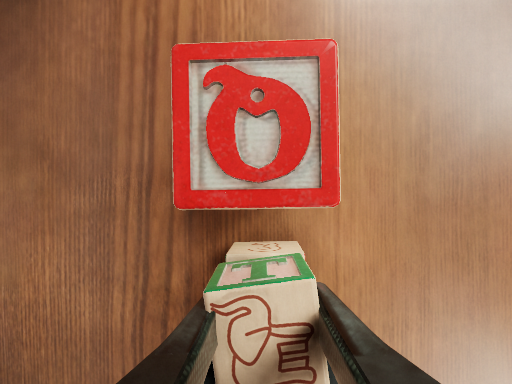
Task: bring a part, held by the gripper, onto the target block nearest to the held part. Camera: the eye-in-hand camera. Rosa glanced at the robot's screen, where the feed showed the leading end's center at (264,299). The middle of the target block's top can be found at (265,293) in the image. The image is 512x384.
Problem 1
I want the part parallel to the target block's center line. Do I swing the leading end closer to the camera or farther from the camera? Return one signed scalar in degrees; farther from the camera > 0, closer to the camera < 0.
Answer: 1
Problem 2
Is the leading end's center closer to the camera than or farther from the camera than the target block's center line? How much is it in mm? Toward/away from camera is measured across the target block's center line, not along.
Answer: 0.1 mm closer
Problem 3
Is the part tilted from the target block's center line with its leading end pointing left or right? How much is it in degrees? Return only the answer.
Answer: 1 deg left
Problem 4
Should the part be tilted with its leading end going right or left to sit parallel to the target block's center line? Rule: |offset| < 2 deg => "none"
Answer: none
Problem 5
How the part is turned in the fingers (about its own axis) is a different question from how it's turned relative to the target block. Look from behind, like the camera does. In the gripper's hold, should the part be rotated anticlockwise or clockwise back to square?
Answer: It should be rotated clockwise by 5 degrees.
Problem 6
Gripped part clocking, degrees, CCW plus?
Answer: +5°
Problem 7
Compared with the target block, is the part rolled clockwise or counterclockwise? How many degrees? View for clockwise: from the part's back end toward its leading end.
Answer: 6 deg counterclockwise
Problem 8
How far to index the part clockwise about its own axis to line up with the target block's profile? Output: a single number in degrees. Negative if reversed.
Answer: 6
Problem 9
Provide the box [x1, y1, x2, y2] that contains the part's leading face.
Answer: [217, 251, 311, 346]
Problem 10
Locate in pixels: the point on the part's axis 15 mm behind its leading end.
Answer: (265,317)
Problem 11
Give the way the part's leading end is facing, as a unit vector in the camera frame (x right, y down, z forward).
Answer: [0.01, -0.02, 1.00]
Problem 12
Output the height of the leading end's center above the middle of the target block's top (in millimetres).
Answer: 6.0
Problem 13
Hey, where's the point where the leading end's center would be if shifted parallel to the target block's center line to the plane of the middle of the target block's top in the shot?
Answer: (265,293)
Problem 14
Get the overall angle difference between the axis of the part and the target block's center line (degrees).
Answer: 2
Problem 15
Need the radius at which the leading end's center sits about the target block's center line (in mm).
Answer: 0.3
